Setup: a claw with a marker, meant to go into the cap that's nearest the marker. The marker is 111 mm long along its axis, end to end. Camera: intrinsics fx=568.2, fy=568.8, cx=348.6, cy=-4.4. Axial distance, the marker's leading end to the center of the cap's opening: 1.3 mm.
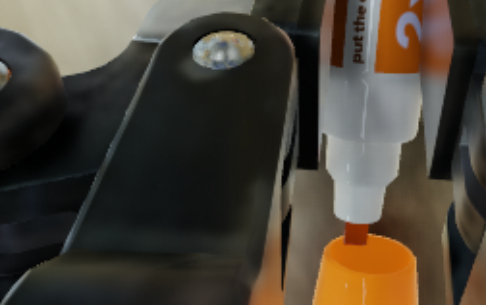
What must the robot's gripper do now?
Shift the marker 2.6 mm right and 2.0 mm away from the camera. Then slide it straight in.

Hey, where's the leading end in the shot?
[353, 249]

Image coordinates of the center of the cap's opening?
[370, 253]

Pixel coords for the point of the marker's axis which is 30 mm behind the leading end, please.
[371, 60]

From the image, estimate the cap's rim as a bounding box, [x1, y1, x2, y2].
[330, 235, 410, 274]

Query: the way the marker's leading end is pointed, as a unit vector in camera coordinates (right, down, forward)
[-0.09, 1.00, 0.02]

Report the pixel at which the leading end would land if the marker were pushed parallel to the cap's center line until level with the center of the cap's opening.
[353, 257]
